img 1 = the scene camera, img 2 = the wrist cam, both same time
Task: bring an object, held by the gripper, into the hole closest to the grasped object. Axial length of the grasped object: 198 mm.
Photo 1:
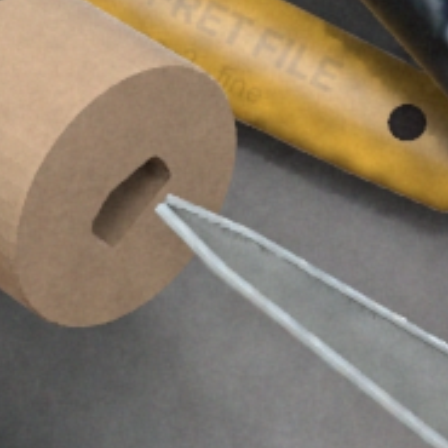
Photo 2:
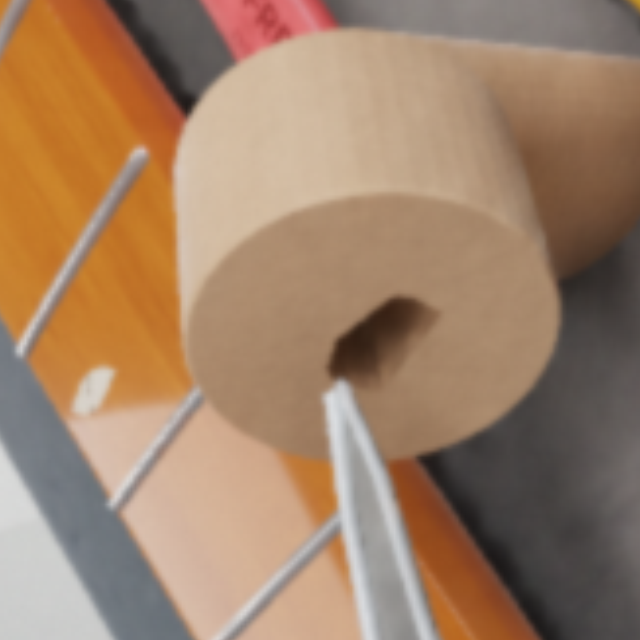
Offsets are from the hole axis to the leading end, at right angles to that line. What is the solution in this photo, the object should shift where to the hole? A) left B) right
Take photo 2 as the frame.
B

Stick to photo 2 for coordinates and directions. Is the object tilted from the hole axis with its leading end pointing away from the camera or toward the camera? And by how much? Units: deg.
Toward, 3°

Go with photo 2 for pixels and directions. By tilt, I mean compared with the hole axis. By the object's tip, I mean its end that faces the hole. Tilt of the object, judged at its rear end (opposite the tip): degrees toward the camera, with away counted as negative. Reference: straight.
-3°

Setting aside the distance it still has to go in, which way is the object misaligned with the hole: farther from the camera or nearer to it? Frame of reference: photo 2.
Nearer

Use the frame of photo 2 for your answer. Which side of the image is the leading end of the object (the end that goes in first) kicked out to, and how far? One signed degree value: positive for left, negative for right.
4°

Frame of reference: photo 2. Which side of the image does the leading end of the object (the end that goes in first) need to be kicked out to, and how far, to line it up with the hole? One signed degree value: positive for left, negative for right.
-4°
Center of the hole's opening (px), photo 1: (128, 199)
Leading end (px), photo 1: (162, 203)
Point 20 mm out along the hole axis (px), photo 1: (247, 277)
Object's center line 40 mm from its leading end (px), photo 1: (436, 390)
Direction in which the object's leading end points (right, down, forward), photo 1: [-0.61, -0.52, 0.59]
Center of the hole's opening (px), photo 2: (377, 343)
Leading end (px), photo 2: (336, 389)
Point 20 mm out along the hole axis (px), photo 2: (406, 517)
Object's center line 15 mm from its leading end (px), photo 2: (370, 535)
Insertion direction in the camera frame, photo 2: [-0.18, -0.80, 0.57]
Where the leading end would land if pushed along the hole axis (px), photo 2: (326, 317)
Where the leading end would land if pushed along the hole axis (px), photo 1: (112, 170)

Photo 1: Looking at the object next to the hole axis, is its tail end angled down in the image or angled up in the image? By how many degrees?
Down, 1°

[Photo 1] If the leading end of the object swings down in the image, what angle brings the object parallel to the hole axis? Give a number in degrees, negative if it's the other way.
1

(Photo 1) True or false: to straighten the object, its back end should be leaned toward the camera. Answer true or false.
true
